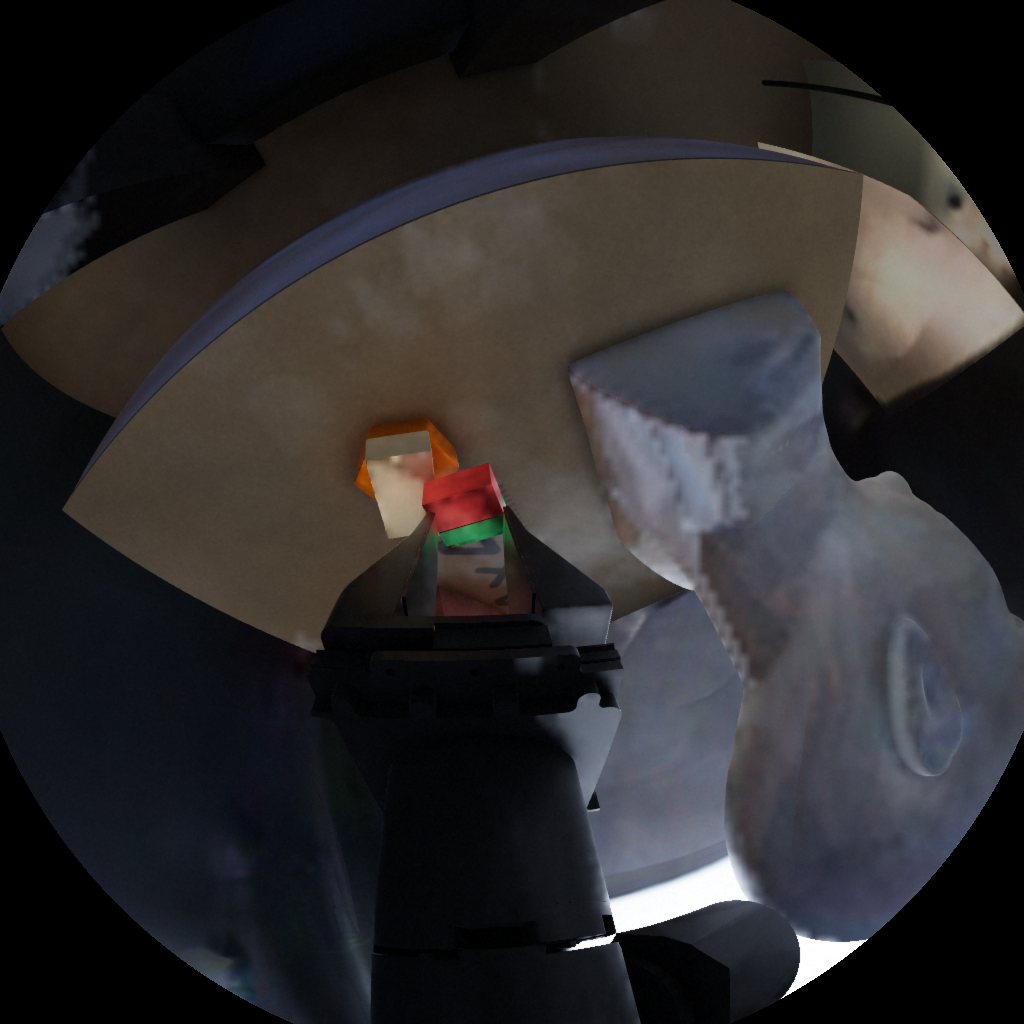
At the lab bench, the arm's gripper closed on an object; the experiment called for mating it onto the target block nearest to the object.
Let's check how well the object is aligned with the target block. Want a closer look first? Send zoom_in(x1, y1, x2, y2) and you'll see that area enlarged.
zoom_in(320, 320, 610, 610)
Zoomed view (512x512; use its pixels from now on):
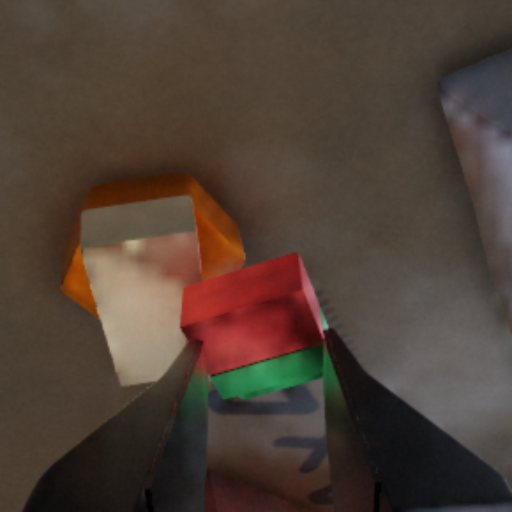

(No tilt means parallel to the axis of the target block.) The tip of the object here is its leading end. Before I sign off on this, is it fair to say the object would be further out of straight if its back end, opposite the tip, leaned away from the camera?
No

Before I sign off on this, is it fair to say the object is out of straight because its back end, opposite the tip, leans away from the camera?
No

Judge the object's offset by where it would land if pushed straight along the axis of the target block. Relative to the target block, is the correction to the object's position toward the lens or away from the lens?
Away from the lens

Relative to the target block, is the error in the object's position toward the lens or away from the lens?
Toward the lens

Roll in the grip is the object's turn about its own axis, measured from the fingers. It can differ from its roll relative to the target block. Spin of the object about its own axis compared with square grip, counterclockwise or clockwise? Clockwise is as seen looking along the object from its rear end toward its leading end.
counterclockwise

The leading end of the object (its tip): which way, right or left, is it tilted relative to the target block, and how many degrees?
Right, 7.7°

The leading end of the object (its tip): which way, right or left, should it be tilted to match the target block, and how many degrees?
Left, 7.7°

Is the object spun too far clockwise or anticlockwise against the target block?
anticlockwise
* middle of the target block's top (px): (153, 318)
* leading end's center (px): (257, 308)
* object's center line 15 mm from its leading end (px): (259, 346)
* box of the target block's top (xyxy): [78, 230, 214, 388]
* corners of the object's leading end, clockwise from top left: (182, 286), (298, 249), (329, 328), (222, 359)
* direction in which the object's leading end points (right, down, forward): [-0.12, -0.67, 0.74]
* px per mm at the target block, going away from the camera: 2.5
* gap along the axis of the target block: 4.6 mm
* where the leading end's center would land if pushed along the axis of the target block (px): (254, 295)
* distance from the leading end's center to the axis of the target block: 28.2 mm
